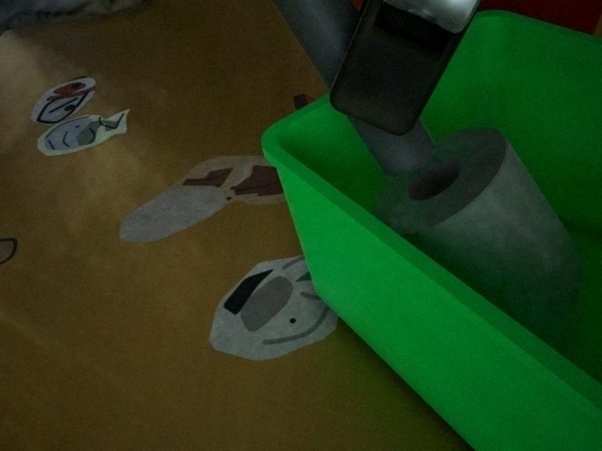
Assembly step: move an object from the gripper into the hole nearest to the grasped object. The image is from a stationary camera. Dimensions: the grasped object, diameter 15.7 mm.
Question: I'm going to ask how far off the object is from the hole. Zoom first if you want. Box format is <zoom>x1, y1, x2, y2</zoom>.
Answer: <zoom>250, 0, 550, 300</zoom>
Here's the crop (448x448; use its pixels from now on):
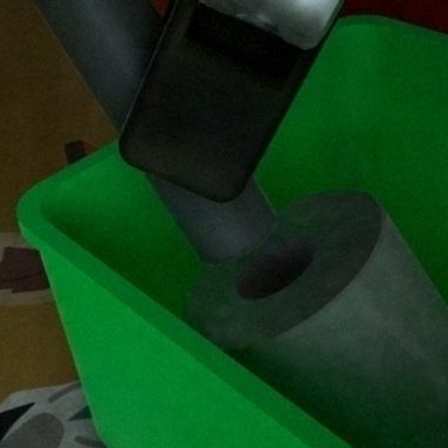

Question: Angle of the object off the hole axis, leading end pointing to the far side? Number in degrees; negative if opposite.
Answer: -5

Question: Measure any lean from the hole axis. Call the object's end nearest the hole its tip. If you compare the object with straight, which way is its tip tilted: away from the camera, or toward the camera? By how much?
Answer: Toward the camera, 5 degrees

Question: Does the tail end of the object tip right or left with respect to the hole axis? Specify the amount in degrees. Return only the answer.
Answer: 5 degrees right

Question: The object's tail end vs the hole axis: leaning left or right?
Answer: right

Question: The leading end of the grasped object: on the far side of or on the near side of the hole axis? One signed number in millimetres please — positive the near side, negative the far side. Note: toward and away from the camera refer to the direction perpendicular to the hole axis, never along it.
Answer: 0
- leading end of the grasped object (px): [240, 242]
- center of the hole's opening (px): [274, 267]
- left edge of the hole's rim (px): [237, 294]
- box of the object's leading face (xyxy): [202, 216, 279, 269]
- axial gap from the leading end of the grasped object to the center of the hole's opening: 8 mm
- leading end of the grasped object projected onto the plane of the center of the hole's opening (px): [264, 274]
